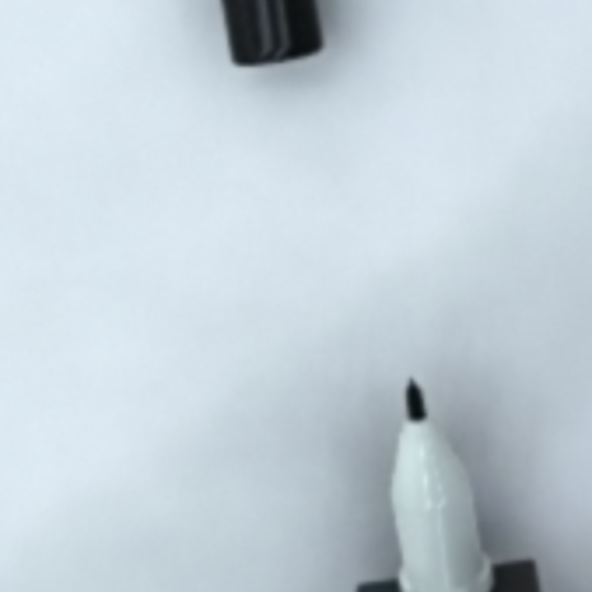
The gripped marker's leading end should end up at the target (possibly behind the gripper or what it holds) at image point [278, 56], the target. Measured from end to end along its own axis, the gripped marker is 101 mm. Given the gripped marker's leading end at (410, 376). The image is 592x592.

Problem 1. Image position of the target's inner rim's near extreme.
(278, 62)

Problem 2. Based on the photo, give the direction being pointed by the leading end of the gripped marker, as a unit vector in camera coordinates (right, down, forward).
[-0.16, -0.95, -0.28]

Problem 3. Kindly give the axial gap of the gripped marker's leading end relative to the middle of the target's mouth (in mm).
34 mm

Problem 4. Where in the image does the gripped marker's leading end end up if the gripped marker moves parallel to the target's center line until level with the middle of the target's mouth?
(358, 58)

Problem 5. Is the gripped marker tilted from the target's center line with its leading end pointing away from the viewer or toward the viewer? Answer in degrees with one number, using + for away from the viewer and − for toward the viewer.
-4

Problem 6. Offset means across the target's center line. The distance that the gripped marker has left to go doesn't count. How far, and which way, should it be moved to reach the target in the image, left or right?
8 mm left

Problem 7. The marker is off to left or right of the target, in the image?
Right

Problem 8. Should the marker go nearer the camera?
No

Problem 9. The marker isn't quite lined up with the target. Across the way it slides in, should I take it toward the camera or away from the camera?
away
